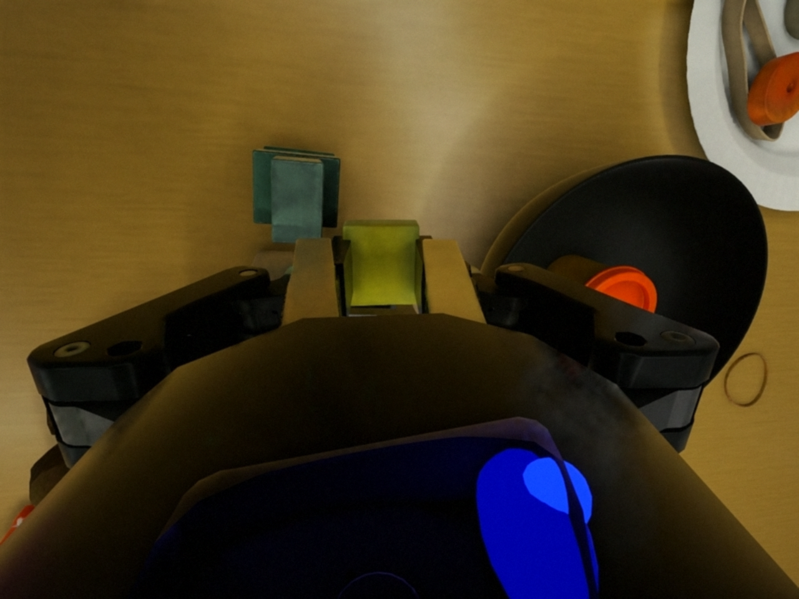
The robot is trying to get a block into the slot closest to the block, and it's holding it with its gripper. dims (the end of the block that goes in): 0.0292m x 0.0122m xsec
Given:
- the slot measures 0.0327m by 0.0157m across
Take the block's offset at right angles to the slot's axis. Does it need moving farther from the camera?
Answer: Yes.
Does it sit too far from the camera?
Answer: No.
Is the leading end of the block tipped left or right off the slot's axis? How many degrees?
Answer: Right, 5.4°
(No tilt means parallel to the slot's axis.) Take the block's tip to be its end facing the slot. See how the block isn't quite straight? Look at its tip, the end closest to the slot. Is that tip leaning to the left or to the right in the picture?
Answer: Right
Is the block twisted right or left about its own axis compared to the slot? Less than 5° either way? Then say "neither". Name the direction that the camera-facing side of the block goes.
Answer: Left
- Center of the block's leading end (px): (381, 301)
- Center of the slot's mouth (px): (357, 301)
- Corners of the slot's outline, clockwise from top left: (319, 293), (391, 295), (397, 308), (319, 307)
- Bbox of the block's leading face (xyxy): [346, 295, 417, 307]
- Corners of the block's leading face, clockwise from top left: (348, 296), (414, 295), (417, 305), (346, 307)
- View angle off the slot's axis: 68.5°
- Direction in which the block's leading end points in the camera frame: [0.00, 0.93, 0.36]
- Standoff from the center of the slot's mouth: 4.7 mm
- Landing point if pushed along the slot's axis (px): (380, 311)
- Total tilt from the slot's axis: 5.4°
